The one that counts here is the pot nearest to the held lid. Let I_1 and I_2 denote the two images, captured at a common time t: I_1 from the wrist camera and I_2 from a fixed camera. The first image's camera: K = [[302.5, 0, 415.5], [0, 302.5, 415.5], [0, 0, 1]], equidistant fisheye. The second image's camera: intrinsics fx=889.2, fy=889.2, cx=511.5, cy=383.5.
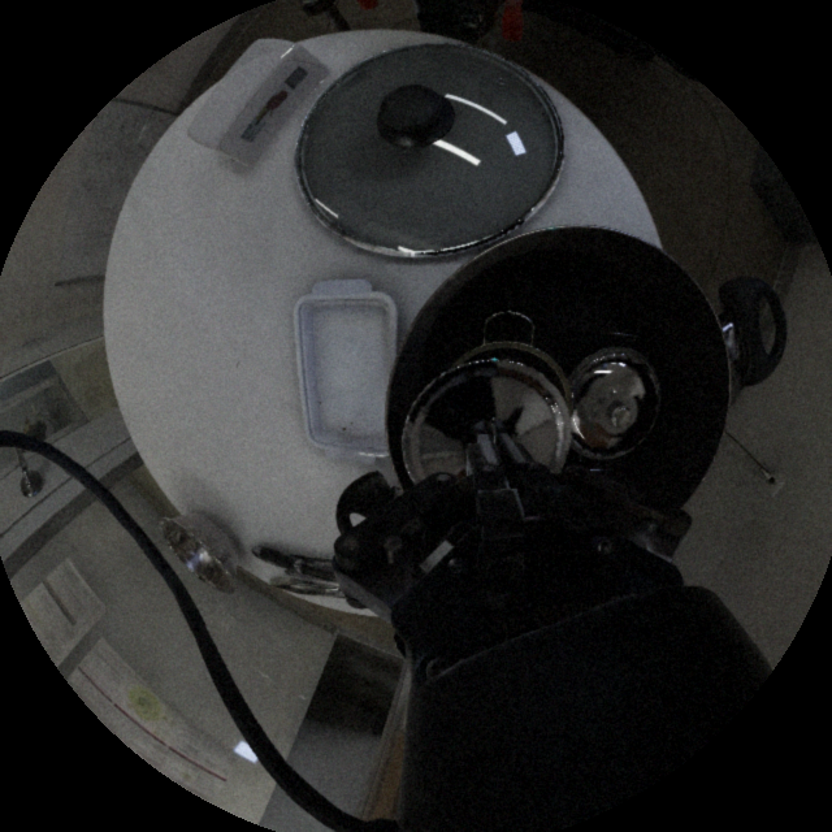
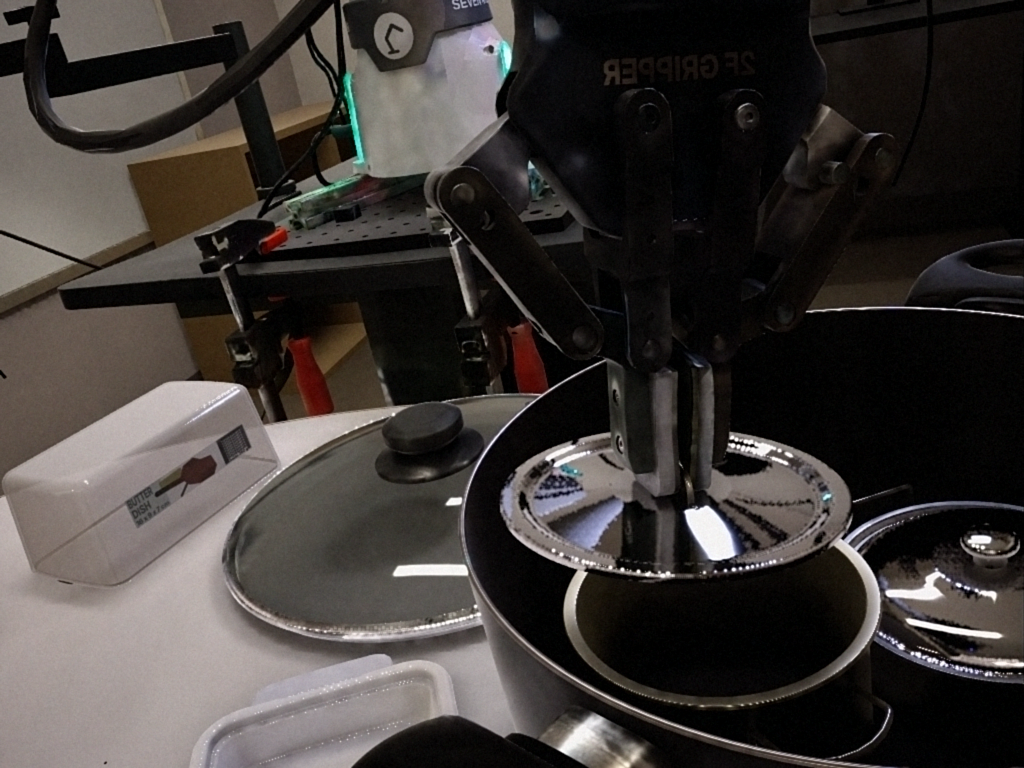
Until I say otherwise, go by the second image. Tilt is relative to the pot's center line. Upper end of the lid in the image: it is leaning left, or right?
right
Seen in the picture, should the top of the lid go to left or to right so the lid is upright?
left
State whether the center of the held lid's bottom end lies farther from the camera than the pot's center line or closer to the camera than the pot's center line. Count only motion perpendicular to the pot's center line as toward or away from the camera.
closer
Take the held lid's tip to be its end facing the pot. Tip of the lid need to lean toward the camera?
No
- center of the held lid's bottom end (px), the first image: (489, 445)
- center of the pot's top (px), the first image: (504, 412)
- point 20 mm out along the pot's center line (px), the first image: (507, 424)
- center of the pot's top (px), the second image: (714, 592)
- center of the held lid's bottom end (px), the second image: (670, 497)
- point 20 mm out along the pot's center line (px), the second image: (708, 539)
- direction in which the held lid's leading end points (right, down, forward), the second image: [0.07, 0.95, 0.30]
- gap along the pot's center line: 41 mm
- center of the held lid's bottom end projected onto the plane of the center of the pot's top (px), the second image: (686, 610)
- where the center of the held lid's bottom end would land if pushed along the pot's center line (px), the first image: (488, 416)
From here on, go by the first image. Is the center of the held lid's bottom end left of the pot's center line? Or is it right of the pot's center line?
left
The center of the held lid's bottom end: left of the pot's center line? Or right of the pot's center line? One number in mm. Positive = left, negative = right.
12
